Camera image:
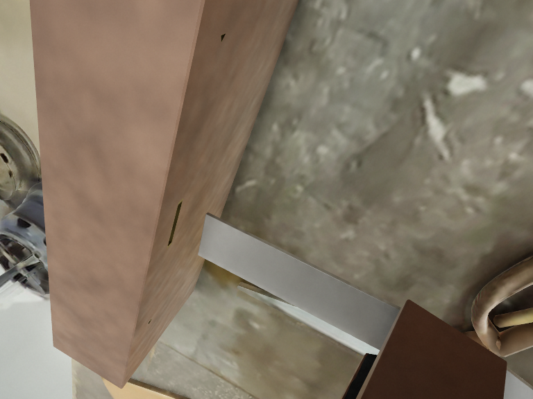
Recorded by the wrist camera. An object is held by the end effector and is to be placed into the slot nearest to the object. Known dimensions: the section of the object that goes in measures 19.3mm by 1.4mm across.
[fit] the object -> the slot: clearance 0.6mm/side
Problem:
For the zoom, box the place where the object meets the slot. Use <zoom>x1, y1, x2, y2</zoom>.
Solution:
<zoom>90, 100, 370, 380</zoom>
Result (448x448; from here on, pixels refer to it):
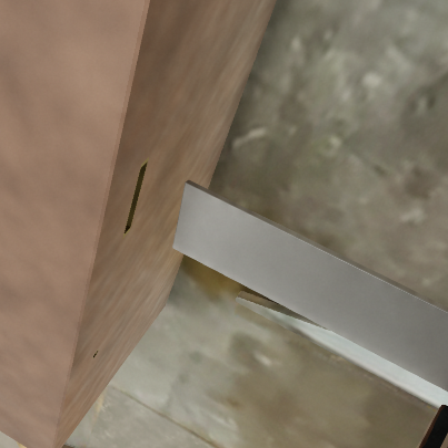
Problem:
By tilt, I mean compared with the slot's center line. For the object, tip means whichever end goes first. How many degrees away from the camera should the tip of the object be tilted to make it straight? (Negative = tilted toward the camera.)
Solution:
-7°
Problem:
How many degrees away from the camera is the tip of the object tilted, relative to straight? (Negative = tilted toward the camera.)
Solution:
7°
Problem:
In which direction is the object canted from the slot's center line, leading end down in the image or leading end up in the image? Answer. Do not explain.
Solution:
Down
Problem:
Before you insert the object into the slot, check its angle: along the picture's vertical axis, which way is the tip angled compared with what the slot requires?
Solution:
Down
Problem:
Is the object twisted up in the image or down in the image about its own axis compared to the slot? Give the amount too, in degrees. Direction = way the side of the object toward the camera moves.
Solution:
Up, 4°
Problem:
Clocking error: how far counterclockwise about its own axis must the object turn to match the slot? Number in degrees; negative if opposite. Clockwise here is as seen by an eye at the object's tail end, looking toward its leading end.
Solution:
+4
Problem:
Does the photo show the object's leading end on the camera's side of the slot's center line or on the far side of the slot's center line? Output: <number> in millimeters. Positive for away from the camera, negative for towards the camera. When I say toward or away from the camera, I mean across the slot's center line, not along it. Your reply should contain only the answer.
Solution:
+5.4
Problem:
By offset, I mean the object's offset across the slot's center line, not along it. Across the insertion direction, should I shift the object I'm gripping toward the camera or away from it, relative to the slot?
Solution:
I should shift it toward the camera.
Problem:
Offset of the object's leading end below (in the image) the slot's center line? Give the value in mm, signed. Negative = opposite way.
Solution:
-1.8
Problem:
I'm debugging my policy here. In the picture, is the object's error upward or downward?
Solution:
Upward
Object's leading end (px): (178, 214)
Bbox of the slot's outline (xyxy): [123, 161, 147, 234]
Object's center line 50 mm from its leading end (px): (397, 330)
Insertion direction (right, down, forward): [-0.87, -0.48, 0.09]
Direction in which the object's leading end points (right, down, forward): [-0.88, -0.43, 0.20]
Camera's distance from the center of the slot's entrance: 13.0 cm
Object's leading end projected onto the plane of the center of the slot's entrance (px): (145, 195)
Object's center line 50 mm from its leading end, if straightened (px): (391, 334)
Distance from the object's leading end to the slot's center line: 5.8 mm
